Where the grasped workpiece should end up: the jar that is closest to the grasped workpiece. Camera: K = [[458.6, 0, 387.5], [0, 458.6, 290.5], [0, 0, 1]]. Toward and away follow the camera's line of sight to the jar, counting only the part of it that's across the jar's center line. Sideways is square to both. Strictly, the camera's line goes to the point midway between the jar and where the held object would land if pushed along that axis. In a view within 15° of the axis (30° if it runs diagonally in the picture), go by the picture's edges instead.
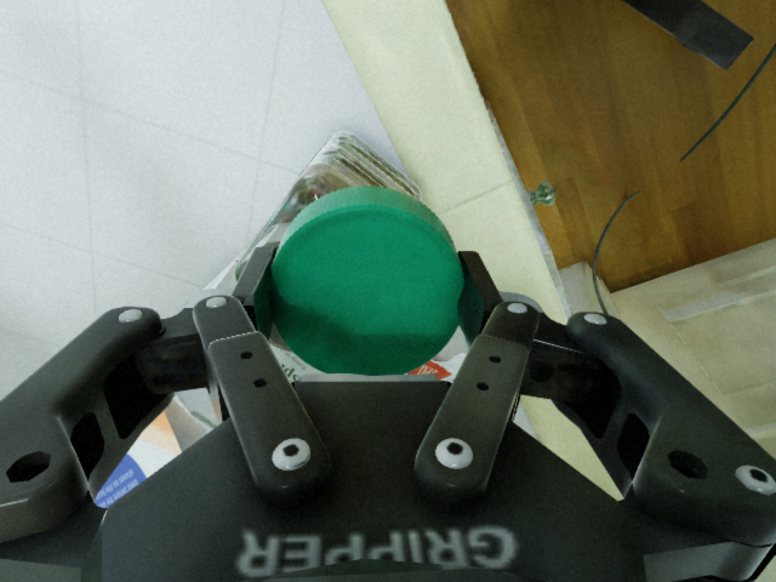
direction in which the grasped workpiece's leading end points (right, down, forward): [-0.04, -0.46, 0.89]
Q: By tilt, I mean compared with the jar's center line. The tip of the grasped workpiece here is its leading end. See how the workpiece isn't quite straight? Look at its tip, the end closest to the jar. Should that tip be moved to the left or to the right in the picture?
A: Right
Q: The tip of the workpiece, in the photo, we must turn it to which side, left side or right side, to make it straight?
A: right
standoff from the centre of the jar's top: 10 mm
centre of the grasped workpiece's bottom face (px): [367, 275]
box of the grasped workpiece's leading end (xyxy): [276, 185, 457, 349]
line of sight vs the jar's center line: 38 deg
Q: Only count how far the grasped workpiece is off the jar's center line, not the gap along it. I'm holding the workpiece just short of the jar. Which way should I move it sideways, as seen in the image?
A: Left.
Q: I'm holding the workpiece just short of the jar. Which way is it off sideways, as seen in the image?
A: Right.
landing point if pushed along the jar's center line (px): [371, 262]
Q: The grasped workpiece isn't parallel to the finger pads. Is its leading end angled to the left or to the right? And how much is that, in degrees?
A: 0 deg
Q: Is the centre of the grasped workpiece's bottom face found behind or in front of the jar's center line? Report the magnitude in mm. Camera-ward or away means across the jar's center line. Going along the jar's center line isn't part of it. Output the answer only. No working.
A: 29 mm in front
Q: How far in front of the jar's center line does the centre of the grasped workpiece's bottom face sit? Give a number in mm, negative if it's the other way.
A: 29
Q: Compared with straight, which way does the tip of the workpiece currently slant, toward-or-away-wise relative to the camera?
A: Away from the camera
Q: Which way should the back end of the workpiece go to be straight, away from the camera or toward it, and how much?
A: Away from the camera, 8 degrees.
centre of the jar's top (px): [305, 302]
